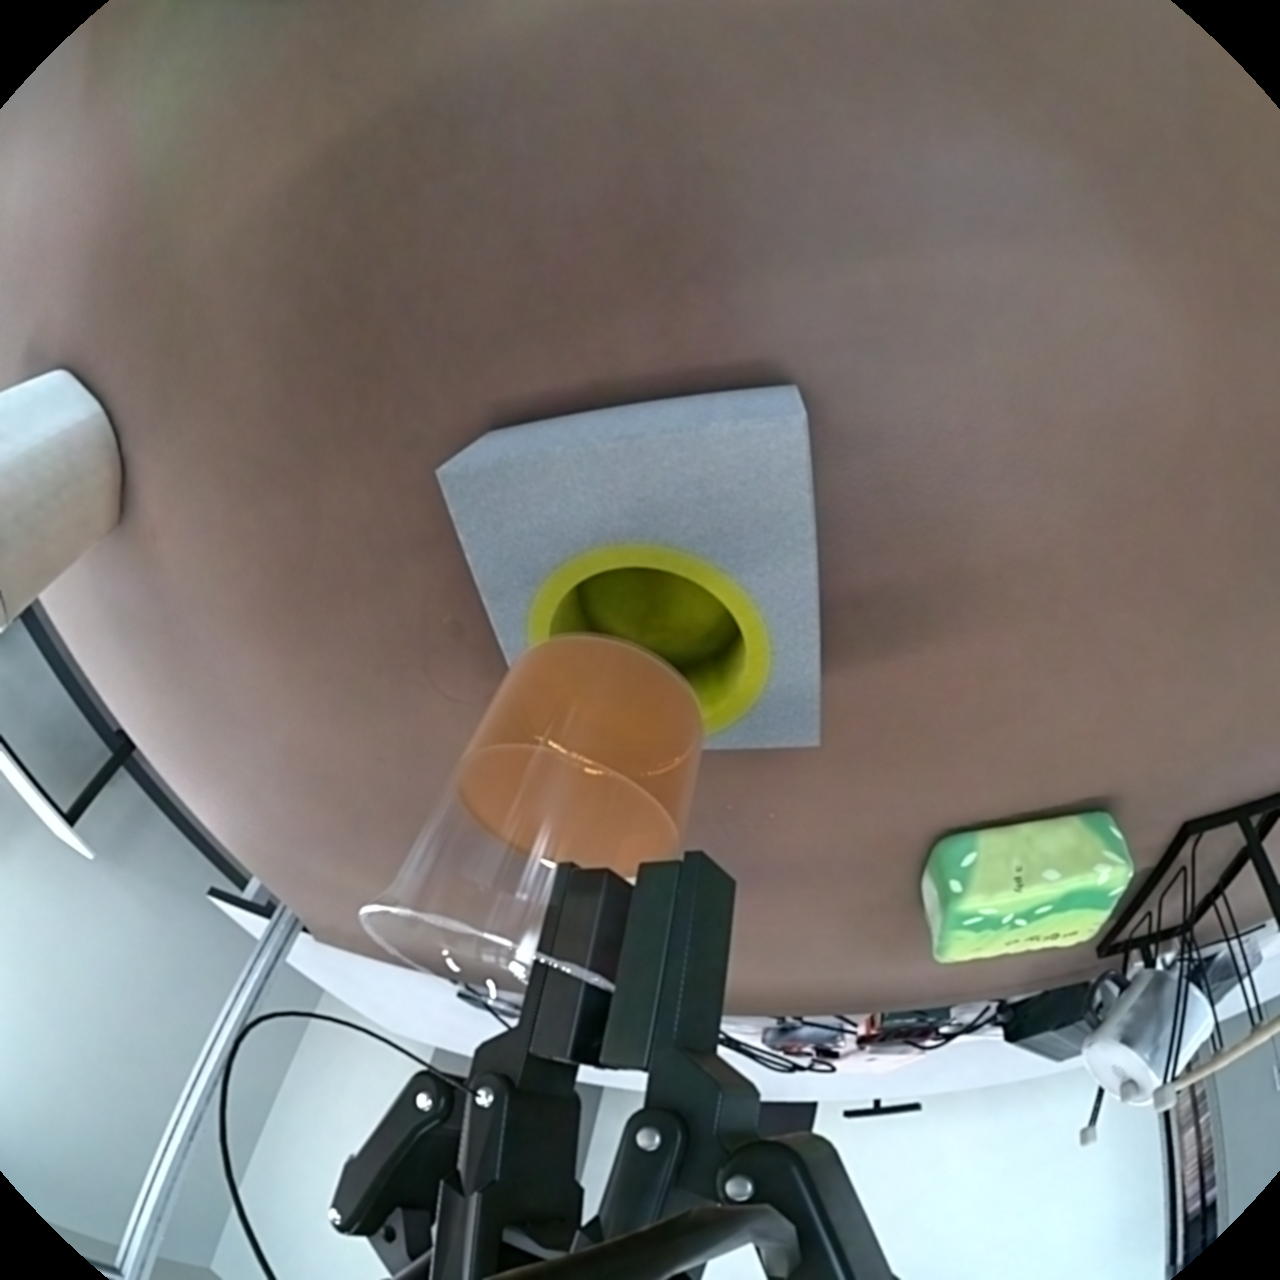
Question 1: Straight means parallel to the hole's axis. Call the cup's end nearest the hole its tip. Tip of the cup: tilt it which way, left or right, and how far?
2° to the left
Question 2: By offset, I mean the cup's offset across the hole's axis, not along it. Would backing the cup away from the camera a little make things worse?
Yes
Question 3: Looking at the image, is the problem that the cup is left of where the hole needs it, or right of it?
It's left of it.
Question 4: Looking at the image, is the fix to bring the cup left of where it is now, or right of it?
The fix is to bring it right.
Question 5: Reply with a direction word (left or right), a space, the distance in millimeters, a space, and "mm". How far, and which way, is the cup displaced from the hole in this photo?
left 8.1 mm
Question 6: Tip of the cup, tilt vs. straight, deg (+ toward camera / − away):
4°
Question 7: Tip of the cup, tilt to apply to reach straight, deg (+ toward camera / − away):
-4°
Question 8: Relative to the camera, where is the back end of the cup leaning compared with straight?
Away from the camera
